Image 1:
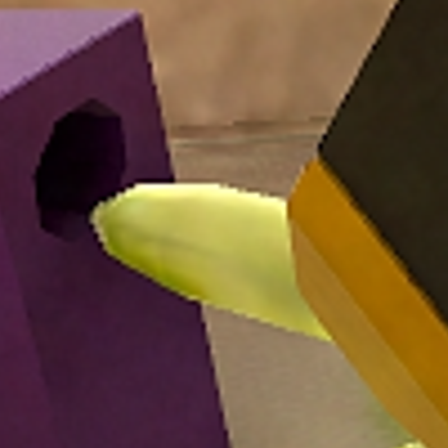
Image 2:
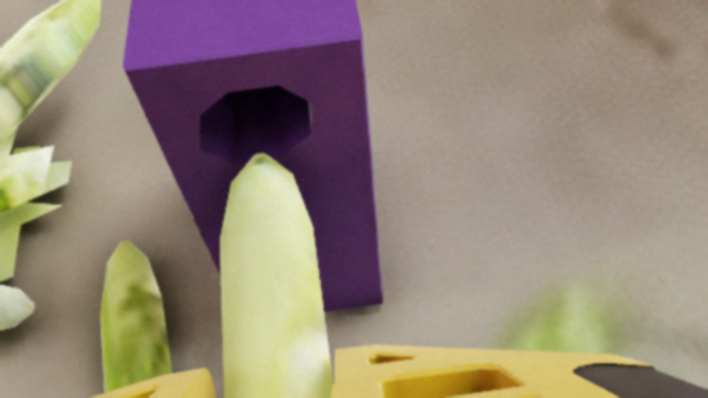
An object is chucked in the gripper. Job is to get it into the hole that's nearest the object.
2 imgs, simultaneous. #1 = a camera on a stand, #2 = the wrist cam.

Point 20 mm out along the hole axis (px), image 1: [227, 187]
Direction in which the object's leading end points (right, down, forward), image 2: [-0.13, -0.86, 0.50]
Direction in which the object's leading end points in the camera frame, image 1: [-0.76, -0.19, 0.62]

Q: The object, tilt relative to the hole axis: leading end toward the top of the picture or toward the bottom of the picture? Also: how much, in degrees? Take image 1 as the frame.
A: Up, 5 degrees

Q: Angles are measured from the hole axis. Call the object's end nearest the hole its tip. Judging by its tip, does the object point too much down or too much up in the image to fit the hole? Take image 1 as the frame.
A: up
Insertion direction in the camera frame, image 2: [-0.12, -0.79, 0.60]
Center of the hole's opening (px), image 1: [82, 170]
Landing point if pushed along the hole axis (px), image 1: [90, 212]
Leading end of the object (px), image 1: [96, 213]
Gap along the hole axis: 1.0 mm

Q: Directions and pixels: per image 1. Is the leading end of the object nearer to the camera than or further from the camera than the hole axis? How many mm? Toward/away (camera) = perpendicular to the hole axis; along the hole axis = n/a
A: Further, 2.5 mm

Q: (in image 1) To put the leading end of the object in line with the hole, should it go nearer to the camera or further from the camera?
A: Nearer
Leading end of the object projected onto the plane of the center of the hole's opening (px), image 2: [259, 151]
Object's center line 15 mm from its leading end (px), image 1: [206, 242]
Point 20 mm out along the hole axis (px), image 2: [259, 242]

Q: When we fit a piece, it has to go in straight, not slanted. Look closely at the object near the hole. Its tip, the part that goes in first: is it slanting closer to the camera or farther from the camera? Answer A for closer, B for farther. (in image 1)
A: A

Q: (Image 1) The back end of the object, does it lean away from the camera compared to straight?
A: Yes
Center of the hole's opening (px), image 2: [254, 126]
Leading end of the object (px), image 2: [259, 156]

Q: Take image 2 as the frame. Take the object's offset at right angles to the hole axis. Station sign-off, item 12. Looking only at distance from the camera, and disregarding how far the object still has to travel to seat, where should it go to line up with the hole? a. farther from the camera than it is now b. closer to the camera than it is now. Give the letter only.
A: b

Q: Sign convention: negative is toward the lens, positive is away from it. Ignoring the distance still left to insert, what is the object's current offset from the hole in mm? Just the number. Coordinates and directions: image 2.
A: 5.3
